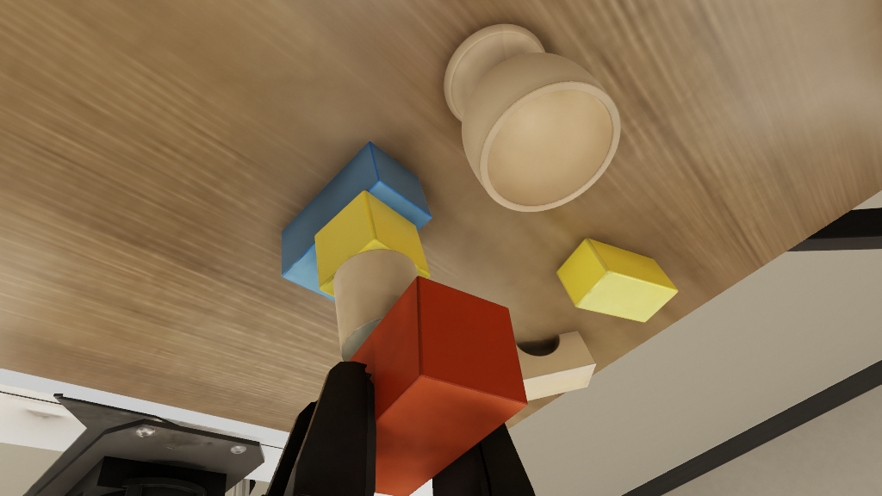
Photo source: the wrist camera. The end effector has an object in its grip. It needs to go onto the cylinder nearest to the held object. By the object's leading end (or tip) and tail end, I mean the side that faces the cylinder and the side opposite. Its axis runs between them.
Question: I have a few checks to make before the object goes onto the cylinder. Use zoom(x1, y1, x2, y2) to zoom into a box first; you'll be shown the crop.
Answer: zoom(280, 150, 590, 460)
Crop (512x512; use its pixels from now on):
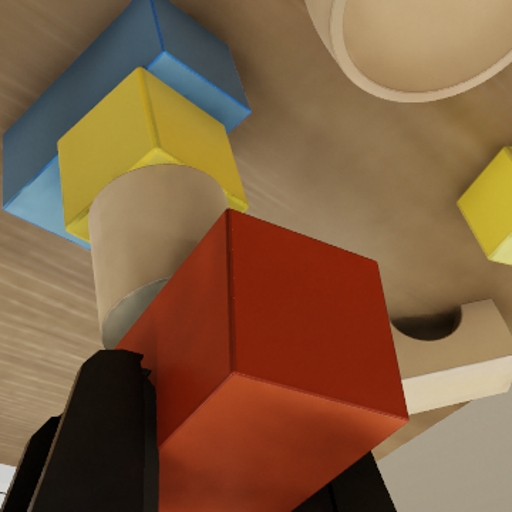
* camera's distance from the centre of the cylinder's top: 15.5 cm
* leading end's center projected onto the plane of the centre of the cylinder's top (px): (208, 306)
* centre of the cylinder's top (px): (180, 326)
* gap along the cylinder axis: 6 mm

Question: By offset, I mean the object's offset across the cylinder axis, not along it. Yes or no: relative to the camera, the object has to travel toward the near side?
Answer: No

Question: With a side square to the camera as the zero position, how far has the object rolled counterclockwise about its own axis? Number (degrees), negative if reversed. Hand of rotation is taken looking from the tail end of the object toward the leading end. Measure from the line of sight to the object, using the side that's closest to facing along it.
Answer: -29
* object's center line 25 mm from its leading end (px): (218, 467)
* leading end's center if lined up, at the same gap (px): (186, 354)

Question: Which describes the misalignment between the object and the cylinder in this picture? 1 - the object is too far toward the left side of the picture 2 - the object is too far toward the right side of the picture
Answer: 2

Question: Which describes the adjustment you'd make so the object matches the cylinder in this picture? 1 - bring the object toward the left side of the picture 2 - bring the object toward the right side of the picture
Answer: 1

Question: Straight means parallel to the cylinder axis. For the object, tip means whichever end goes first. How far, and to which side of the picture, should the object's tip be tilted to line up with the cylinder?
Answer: 10° to the left
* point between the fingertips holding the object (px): (202, 406)
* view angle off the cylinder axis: 54°
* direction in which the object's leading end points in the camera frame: [-0.07, -0.68, 0.73]
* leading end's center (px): (215, 334)
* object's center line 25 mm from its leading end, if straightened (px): (244, 463)
